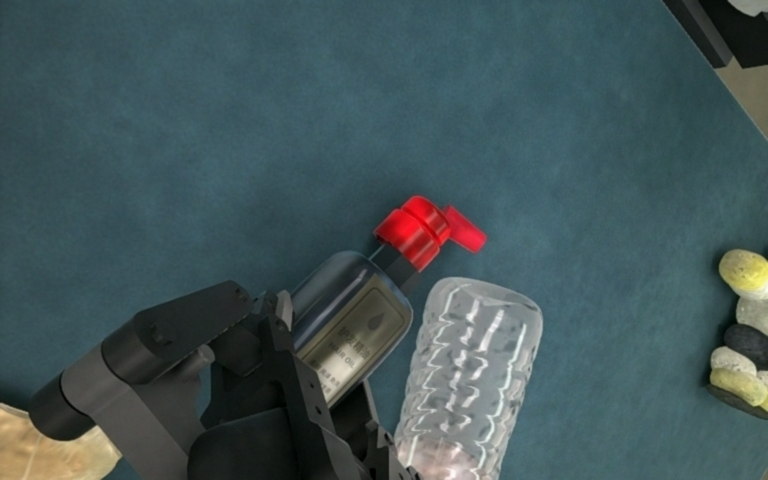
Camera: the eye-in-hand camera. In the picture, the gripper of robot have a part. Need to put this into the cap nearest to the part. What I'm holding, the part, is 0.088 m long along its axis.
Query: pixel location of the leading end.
(403, 261)
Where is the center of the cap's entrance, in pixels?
(395, 253)
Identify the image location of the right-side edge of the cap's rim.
(414, 272)
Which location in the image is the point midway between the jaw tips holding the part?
(309, 352)
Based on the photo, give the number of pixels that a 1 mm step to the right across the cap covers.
2.0
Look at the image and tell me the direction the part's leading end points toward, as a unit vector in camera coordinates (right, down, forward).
[0.70, -0.69, 0.20]
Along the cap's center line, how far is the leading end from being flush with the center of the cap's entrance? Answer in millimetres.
2 mm
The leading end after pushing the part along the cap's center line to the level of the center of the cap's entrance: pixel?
(405, 258)
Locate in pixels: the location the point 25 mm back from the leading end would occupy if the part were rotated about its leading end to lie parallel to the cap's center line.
(366, 299)
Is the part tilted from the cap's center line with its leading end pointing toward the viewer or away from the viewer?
away
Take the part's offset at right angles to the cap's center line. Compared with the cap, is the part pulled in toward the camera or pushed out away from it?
Pulled in
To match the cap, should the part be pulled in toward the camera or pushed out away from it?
Pushed out
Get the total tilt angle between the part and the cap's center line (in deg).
4
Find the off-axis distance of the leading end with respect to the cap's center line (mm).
14
